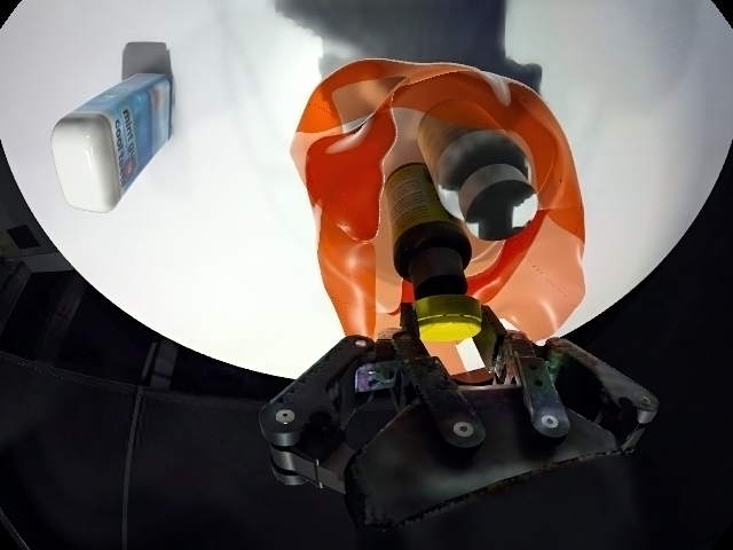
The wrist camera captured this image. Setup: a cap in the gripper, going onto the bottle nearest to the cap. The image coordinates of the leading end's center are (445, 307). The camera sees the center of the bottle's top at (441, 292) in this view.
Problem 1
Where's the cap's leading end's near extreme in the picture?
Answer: (440, 294)
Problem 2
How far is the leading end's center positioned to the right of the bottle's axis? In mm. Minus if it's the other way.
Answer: 0.2
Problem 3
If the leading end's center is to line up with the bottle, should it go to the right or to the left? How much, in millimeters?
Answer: Left, 0.2 mm
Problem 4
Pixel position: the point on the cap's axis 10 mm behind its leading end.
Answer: (445, 324)
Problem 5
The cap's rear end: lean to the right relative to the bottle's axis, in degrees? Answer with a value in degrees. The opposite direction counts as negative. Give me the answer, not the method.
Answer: -9
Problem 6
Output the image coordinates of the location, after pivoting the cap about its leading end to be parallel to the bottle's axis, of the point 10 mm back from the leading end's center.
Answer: (448, 322)
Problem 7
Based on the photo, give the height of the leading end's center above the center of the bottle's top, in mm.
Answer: 8.9 mm
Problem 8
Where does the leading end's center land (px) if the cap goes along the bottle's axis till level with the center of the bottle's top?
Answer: (442, 294)
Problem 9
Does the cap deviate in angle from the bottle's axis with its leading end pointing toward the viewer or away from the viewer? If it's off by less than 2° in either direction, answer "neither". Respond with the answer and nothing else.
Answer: Toward
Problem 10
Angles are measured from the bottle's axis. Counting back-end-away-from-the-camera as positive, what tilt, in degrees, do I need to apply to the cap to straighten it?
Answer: -13 degrees
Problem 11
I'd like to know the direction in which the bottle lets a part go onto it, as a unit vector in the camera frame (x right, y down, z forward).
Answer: [-0.03, -0.76, 0.64]
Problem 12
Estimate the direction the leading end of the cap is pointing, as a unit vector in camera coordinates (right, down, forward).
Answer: [0.05, -0.90, 0.43]
